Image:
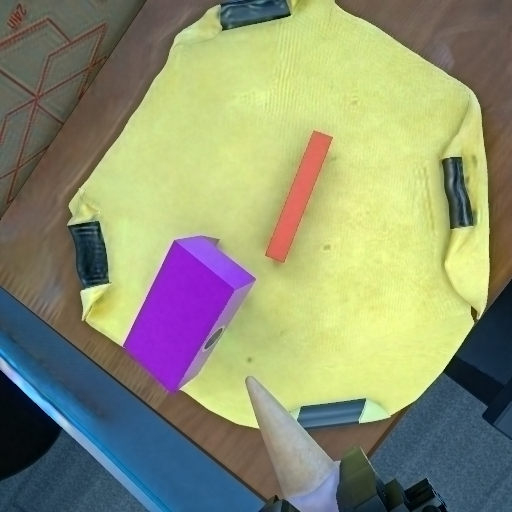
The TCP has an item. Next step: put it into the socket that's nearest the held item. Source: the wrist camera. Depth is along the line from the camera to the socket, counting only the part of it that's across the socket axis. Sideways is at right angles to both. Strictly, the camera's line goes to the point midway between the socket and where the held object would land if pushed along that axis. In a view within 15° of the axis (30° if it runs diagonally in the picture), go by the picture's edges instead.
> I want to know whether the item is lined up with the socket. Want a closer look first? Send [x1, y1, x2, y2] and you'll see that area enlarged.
[160, 290, 340, 470]
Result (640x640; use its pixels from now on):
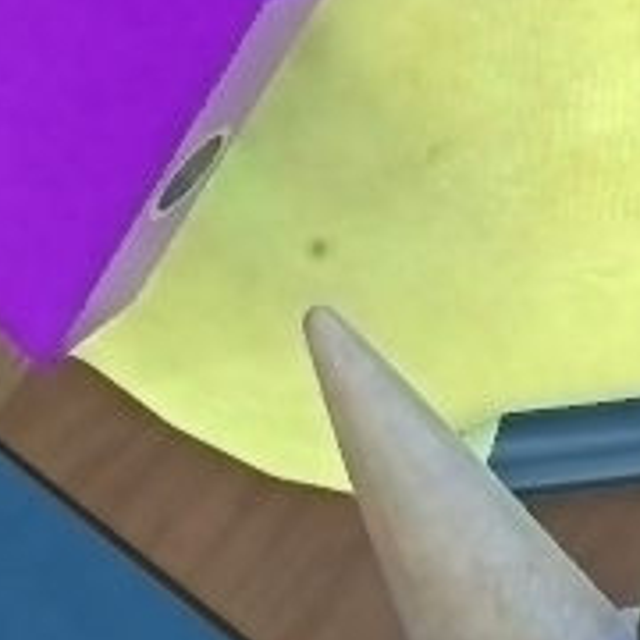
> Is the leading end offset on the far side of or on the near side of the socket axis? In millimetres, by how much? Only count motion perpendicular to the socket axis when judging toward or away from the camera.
Can't tell exactly from this view: probably between 7.0 mm to the near side and 4.0 mm to the far side. I'd look again from closer, or from another side.
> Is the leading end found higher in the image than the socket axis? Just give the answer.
No
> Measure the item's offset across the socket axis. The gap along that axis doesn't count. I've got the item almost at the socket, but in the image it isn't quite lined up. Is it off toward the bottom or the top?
bottom
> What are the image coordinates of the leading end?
(311, 307)
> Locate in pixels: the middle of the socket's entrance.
(190, 173)
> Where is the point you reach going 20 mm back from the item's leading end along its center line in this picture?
(384, 434)
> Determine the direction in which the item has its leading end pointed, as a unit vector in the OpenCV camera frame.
[-0.52, -0.78, 0.35]
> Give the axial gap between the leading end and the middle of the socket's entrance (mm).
27.5
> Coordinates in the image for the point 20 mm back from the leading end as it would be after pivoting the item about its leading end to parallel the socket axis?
(418, 402)
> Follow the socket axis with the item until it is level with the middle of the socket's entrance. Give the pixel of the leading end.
(173, 185)
